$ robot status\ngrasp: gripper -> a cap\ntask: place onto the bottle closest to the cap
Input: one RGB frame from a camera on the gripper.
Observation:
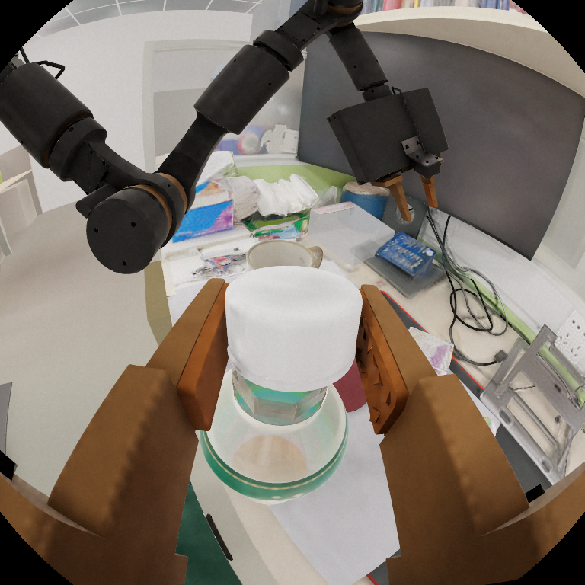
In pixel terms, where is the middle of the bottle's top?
(281, 364)
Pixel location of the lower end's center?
(291, 347)
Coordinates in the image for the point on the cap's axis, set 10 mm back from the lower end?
(293, 310)
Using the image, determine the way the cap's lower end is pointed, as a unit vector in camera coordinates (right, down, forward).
[-0.04, 0.91, 0.42]
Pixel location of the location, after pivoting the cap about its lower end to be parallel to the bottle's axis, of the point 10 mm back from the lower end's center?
(296, 318)
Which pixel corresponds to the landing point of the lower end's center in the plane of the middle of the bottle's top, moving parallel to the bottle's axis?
(289, 357)
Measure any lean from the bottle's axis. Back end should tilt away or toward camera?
toward
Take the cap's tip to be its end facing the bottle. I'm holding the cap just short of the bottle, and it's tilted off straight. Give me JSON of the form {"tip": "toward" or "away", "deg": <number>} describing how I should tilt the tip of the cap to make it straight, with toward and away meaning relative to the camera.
{"tip": "away", "deg": 15}
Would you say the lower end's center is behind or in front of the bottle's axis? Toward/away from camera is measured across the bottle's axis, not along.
behind
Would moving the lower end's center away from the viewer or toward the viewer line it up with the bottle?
toward
